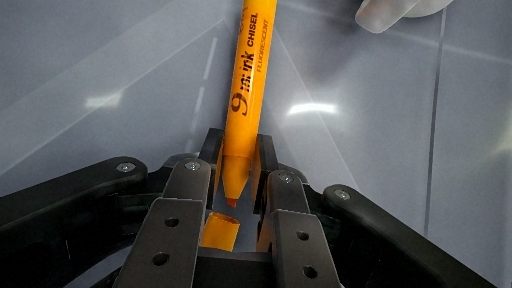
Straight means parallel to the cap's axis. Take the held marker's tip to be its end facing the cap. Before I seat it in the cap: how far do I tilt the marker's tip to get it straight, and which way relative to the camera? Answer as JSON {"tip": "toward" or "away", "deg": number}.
{"tip": "toward", "deg": 2}
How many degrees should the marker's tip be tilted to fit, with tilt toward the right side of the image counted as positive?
-12°
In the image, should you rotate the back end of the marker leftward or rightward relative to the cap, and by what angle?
Rightward, 12°
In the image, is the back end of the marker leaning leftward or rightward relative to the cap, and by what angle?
Leftward, 12°
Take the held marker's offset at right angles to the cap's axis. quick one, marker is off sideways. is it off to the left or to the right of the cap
to the right
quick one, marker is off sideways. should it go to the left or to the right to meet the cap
to the left
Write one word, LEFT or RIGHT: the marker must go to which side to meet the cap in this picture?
LEFT
